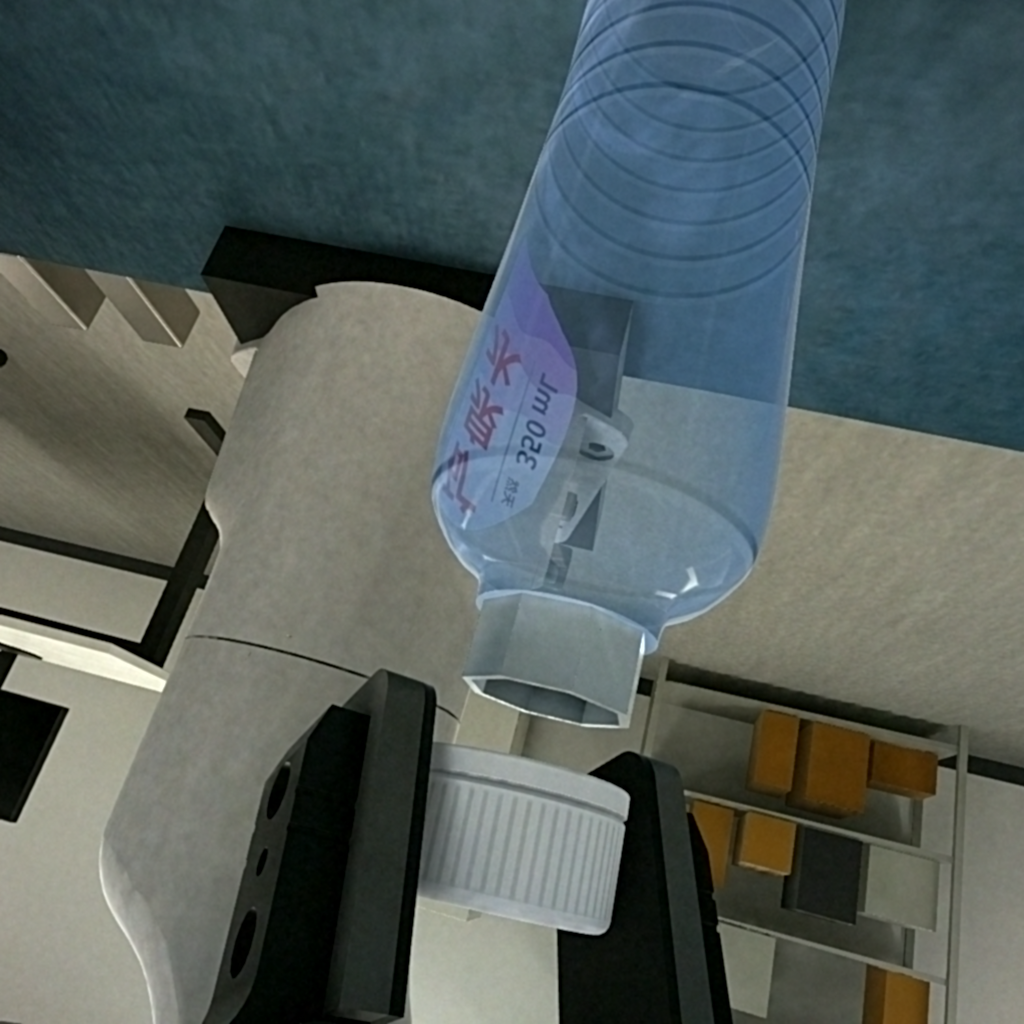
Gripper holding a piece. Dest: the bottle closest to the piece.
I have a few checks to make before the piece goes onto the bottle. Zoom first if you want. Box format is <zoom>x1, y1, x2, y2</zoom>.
<zoom>340, 520, 750, 930</zoom>
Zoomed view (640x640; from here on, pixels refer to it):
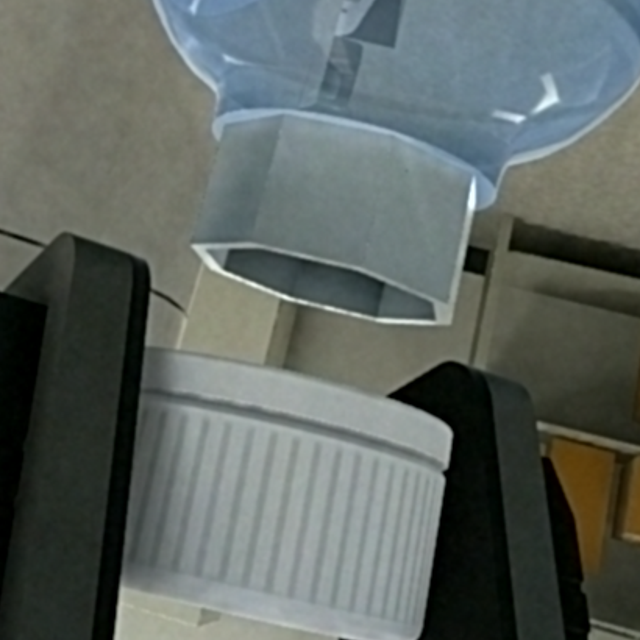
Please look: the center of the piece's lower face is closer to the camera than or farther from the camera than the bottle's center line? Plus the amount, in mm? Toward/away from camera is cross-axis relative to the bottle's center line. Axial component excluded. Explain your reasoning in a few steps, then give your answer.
Leading end at (262, 392), bottle at (322, 285)
Gap along the axis ≈ 12.6 mm
Pushed straight on, it lands at (298, 251)
Its miss has a component of 26.6 px closer to the camera
Scale that way ≈ 2.0 px/mm
Offset = 26.6 / 2.0 = 13.3 mm
So: Closer, 13.3 mm
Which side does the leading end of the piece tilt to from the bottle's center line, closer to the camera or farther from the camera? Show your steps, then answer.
If it were straight, the piece would be seen about 85° from end-on
It's seen about 83° from end-on
Its tail end leans 85 - 83 = 2° closer to the camera, so its leading end points farther from the camera
So: Farther
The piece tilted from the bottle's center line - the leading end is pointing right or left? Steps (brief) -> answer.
Leading end at (262, 392)
10 mm back along its center line: (238, 514)
If it were straight, that would be at (232, 513)
The difference has a component of 6.3 px right
At about 12.0 px/mm, that's 6.3 / 12.0 = 0.5 mm
Its tail end leans asin(0.5 / 10) = 3° that way, so its leading end points left
So: Left
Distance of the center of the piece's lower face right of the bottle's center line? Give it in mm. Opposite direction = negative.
-3.0
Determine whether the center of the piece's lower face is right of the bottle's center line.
No
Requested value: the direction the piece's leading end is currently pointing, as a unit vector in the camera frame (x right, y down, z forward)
[0.20, -0.89, 0.41]
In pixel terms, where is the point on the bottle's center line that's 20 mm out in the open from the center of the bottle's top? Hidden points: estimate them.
(271, 494)
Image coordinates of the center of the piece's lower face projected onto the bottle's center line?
(291, 414)
